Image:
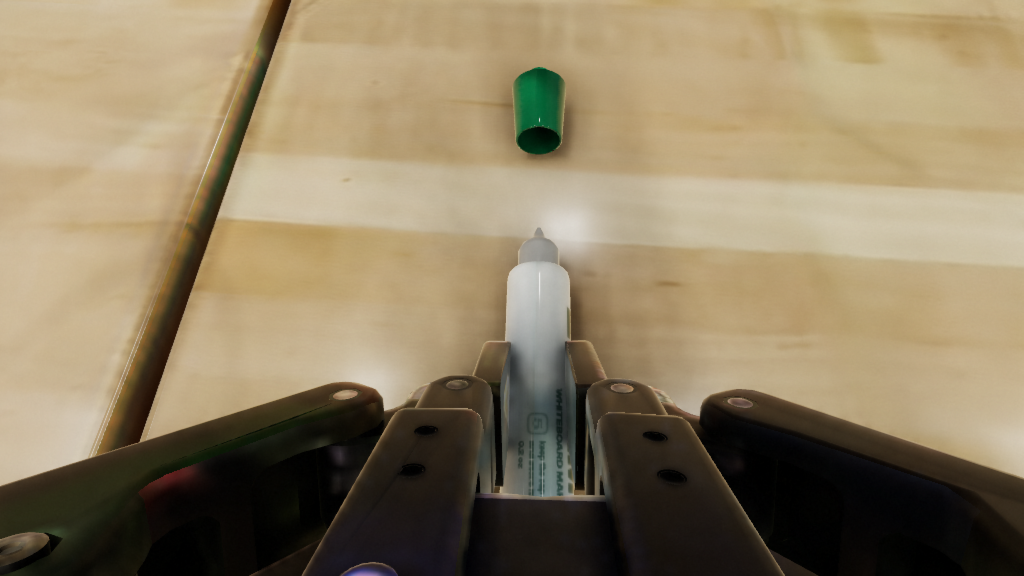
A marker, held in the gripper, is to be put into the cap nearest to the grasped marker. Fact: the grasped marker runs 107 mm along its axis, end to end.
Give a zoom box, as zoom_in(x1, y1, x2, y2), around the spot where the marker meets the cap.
zoom_in(330, 0, 710, 380)
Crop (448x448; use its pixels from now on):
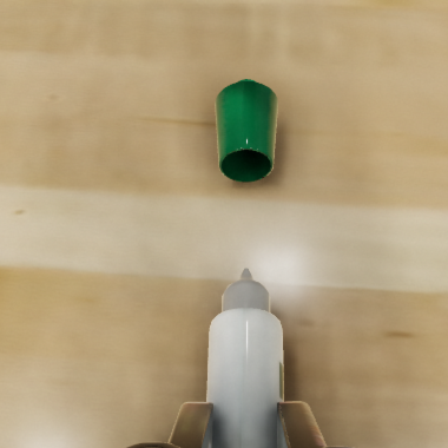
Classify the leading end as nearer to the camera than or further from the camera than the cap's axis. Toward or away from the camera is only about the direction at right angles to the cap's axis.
nearer
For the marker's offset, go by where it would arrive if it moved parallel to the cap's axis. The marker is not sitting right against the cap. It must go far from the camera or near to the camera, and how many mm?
Far from the camera, by 2.0 mm.
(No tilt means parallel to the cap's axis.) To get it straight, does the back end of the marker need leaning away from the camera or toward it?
Away from the camera
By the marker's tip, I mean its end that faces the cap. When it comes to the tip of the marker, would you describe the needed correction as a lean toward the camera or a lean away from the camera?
Toward
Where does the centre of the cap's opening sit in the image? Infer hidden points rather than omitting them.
[246, 166]
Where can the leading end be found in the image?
[246, 269]
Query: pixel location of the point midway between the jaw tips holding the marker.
[244, 445]
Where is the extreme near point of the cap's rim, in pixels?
[246, 149]
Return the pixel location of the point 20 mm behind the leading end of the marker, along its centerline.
[245, 341]
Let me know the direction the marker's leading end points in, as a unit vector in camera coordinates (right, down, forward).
[0.03, -0.91, 0.42]
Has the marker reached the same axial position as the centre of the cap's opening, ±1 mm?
no
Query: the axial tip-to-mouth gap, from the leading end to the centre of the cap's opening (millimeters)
33.3
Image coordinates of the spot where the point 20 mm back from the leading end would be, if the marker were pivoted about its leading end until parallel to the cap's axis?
[245, 342]
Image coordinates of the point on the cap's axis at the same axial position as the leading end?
[245, 273]
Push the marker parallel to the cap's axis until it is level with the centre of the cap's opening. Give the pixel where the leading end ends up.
[247, 161]
